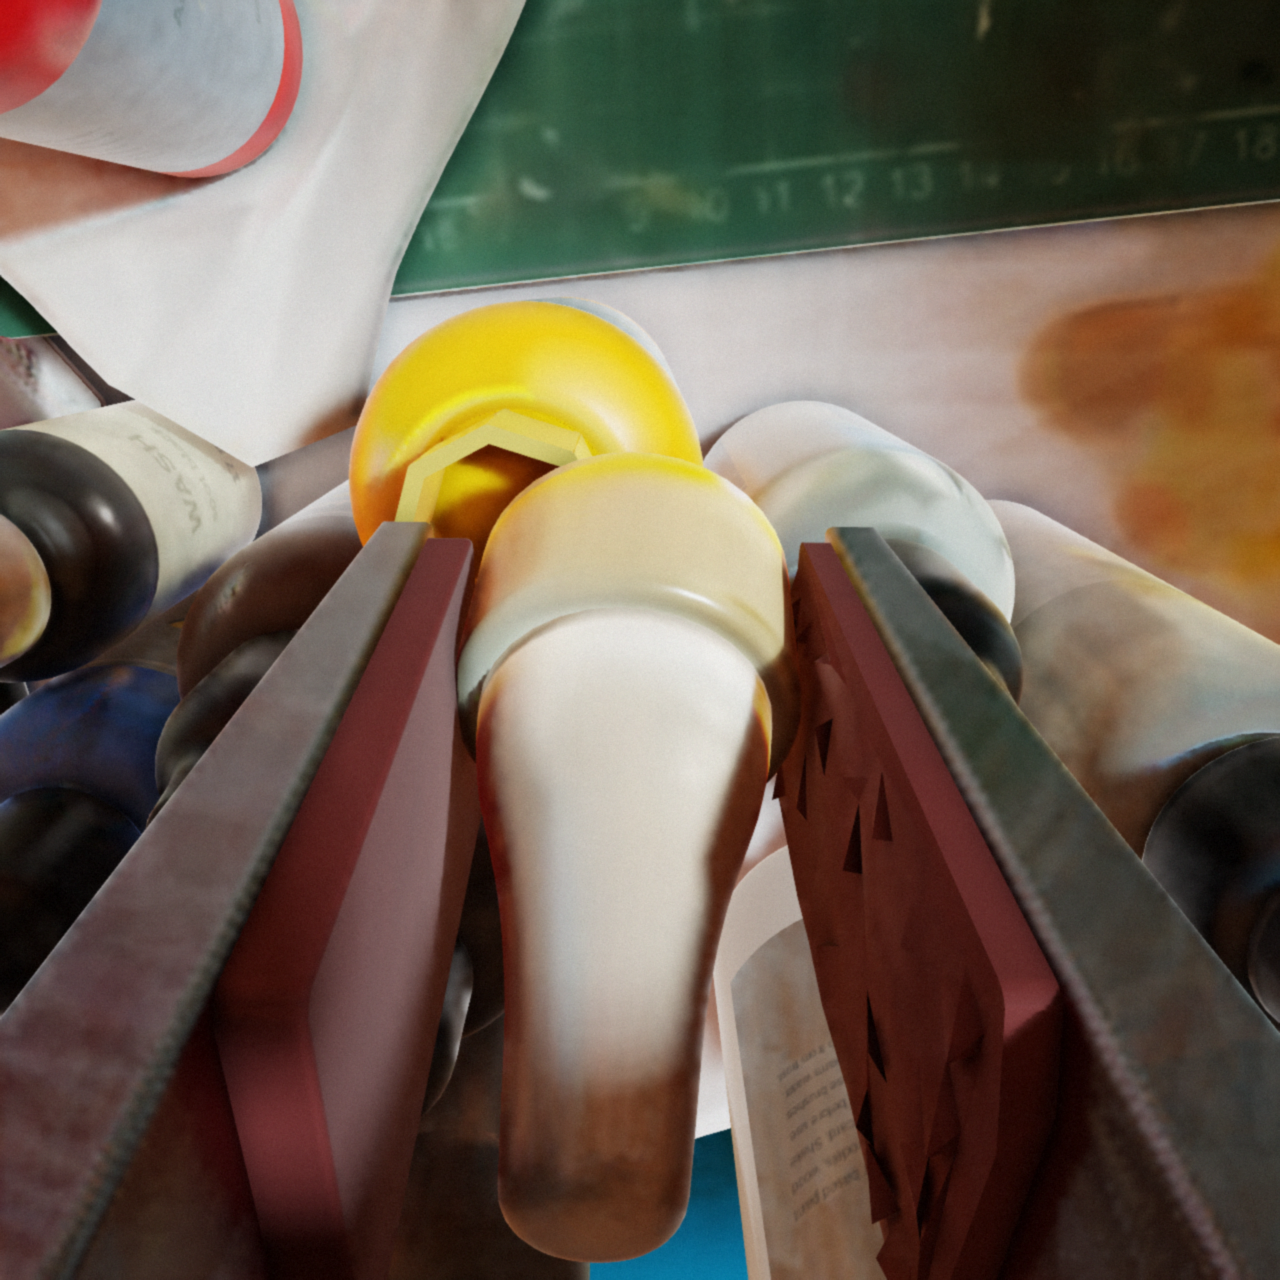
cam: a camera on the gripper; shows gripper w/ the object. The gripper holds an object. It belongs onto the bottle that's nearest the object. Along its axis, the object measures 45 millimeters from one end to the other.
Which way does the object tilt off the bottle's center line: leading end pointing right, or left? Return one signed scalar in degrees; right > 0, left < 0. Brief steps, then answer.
Leading end at (634, 587)
30 mm back along its center line: (612, 921)
If it were straight, that would be at (632, 764)
The difference has a component of 21.8 px left
At about 20.4 px/mm, that's 21.8 / 20.4 = 1.1 mm
Its rear end leans asin(1.1 / 30) = 2° that way, so its leading end points right
Answer: 2
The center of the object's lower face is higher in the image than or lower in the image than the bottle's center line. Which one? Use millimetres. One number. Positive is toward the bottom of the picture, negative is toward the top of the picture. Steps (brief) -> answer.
Leading end at (634, 587), bottle at (500, 539)
Gap along the axis ≈ 4.9 mm
Pushed straight on, it lands at (634, 570)
Its miss has a component of 31.0 px toward the bottom of the picture
Scale that way ≈ 12.33 px/mm
Offset = 31.0 / 12.33 = 2.5 mm
Answer: 2.5
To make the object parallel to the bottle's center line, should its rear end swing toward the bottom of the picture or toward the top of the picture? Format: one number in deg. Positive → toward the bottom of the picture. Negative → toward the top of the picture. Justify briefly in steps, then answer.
Leading end at (634, 587)
30 mm back along its center line: (612, 921)
If it were straight, that would be at (632, 764)
The difference has a component of 173.9 px toward the bottom of the picture
At about 17.93 px/mm, that's 173.9 / 17.93 = 9.7 mm
Its rear end leans asin(9.7 / 30) = 19° that way, so its leading end points toward the top of the picture
Answer: -19
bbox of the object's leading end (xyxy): [483, 450, 787, 701]
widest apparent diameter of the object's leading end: 305 px
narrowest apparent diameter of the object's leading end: 250 px
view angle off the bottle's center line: 15°
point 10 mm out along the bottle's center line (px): (482, 572)
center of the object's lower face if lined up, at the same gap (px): (492, 554)
